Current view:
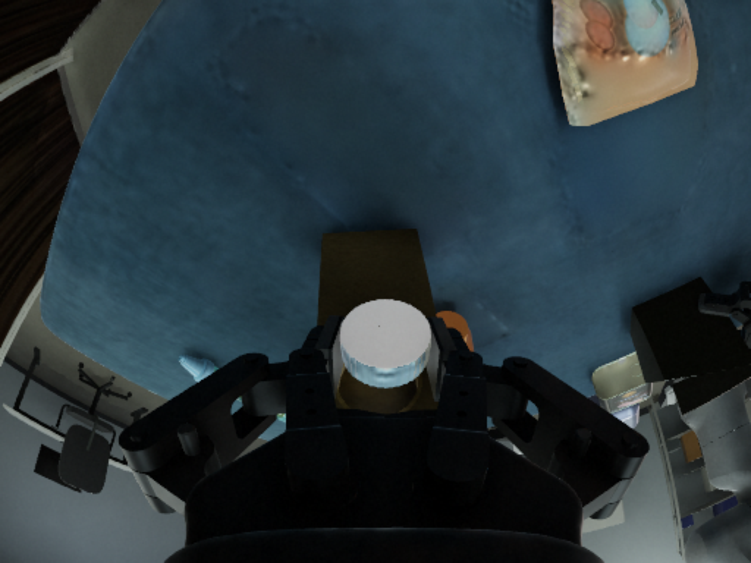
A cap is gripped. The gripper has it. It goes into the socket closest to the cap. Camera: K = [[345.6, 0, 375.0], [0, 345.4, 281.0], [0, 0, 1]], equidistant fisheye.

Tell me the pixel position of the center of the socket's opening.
(377, 379)
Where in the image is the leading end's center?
(385, 350)
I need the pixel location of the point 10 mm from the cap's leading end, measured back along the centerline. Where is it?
(385, 336)
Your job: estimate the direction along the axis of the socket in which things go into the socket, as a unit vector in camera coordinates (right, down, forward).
[0.01, 0.66, 0.75]
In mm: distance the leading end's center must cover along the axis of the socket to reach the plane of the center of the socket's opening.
21.2 mm
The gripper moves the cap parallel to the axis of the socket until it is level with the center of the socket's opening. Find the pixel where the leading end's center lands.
(384, 371)
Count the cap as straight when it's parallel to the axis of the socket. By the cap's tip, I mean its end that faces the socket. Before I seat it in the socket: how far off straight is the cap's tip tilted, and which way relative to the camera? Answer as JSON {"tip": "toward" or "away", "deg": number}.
{"tip": "toward", "deg": 6.8}
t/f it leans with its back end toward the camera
false
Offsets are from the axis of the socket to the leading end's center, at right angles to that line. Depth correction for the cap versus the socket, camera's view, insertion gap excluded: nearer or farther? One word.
nearer
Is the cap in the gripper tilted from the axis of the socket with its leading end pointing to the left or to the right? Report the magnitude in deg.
Left, 0.1 degrees
